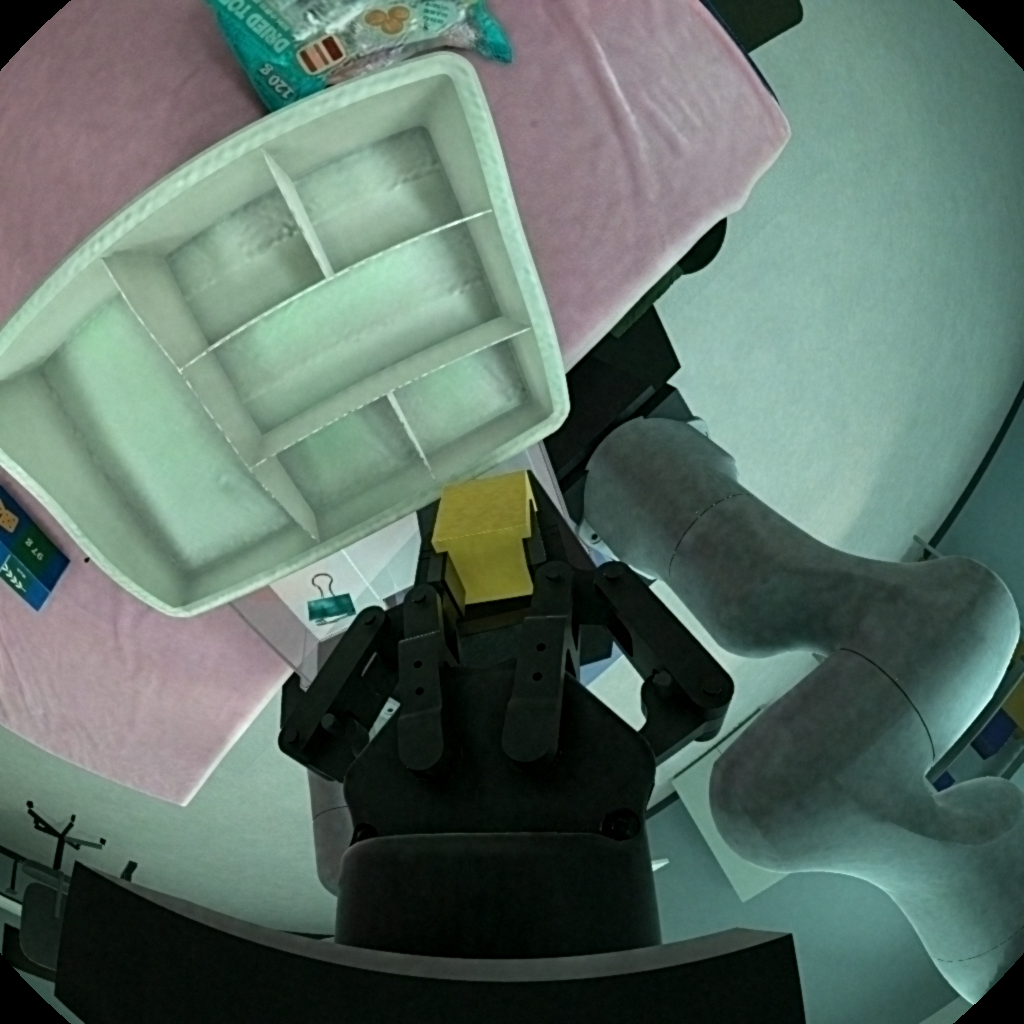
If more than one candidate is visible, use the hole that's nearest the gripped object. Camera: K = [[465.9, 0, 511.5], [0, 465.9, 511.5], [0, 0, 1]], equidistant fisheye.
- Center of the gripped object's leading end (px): [504, 567]
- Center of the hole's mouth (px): [489, 586]
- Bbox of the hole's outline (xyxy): [442, 553, 542, 623]
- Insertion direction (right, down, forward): [0.06, 0.84, 0.53]
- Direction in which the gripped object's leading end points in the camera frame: [0.24, 0.77, 0.59]
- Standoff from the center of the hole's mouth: 11 mm
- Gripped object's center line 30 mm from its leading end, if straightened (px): [499, 507]
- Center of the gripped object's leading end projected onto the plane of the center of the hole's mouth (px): [506, 587]

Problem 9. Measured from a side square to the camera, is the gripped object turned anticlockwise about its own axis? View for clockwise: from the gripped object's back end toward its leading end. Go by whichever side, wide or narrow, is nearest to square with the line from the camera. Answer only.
No

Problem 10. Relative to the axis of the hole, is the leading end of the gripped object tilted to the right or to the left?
Right

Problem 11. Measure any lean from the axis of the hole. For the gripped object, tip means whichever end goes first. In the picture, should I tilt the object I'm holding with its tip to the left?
Yes

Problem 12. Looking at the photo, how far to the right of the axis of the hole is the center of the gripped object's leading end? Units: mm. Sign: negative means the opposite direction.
7

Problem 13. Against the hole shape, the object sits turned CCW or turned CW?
CW

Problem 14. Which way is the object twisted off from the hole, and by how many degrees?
Clockwise, 17°

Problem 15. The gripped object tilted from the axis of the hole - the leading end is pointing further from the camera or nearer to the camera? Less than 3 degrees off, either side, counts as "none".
Further

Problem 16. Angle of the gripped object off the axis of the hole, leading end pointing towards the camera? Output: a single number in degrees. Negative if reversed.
-4
